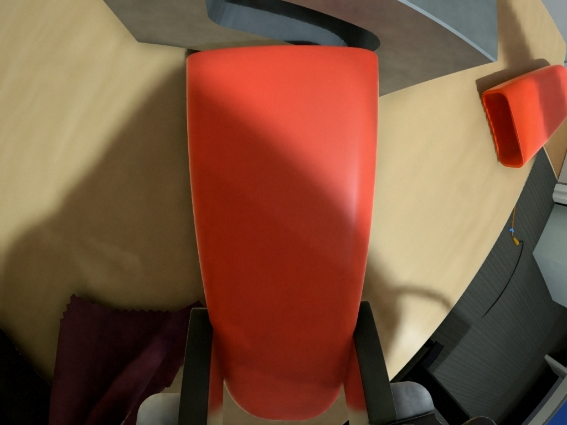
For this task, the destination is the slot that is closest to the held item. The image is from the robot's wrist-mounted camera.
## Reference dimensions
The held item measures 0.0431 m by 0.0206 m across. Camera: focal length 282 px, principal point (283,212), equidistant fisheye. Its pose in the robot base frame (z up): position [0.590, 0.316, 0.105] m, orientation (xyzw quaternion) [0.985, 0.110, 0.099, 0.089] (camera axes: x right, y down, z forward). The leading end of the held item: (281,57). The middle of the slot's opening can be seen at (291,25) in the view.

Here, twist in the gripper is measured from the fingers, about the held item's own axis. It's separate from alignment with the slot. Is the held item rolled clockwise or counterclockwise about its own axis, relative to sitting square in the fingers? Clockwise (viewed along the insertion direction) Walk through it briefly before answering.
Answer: Across its leading end, its midline runs from (194,64) to (372,61)
Square in the fingers, that would run from (191,61) to (369,63)
So it's rolled about 6° counterclockwise
Answer: Counterclockwise
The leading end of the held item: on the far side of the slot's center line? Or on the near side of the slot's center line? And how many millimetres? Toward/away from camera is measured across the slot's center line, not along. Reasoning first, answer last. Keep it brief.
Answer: Leading end at (281,57), slot at (291,25)
Gap along the axis ≈ 11.1 mm
Pushed straight in, it lands at (292,19)
Its miss has a component of 6.2 px to the near side
Scale that way ≈ 1.81 px/mm
Offset = 6.2 / 1.81 = 3.4 mm
Answer: Near side, 3.4 mm
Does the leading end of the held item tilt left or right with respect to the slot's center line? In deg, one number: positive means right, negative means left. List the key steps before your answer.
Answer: Leading end at (281,57)
50 mm back along its center line: (282,257)
If it were straight, that would be at (233,260)
The difference has a component of 48.6 px right
At about 3.96 px/mm, that's 48.6 / 3.96 = 12.3 mm
Its tail end leans asin(12.3 / 50) = 14° that way, so its leading end points left
Answer: -14
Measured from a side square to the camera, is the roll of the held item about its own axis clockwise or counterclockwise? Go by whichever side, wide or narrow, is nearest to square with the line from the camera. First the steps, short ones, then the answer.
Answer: Across its leading end, its midline runs from (194,64) to (372,61)
Square to the camera, that would run from (192,62) to (371,62)
So it's rolled about 3° counterclockwise
Answer: Counterclockwise
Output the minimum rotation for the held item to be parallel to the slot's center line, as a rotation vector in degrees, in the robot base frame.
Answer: [-5, 0, -15]
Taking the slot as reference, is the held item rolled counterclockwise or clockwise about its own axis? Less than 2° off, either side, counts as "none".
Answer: Counterclockwise
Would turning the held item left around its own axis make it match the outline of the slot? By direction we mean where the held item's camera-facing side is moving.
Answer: No
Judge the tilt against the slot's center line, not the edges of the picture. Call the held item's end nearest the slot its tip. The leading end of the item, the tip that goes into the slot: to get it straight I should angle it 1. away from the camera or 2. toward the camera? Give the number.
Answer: 1
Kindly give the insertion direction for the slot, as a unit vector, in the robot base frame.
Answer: [0.00, 1.00, 0.00]
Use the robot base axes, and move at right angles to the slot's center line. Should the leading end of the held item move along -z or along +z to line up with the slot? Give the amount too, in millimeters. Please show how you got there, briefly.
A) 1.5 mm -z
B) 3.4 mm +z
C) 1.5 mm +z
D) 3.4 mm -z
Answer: Move right ≈ 0.0 mm, along [1.00, 0.00, 0.08]
Move to the far side ≈ 3.4 mm, along [0.08, 0.00, -1.00]
z: 0.0 × 0.08 + 3.4 × -1.0 = -3.4 mm
Answer: D
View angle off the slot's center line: 62°
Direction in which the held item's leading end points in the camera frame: [0.00, -0.96, -0.28]
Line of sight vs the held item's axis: 75°
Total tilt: 15°
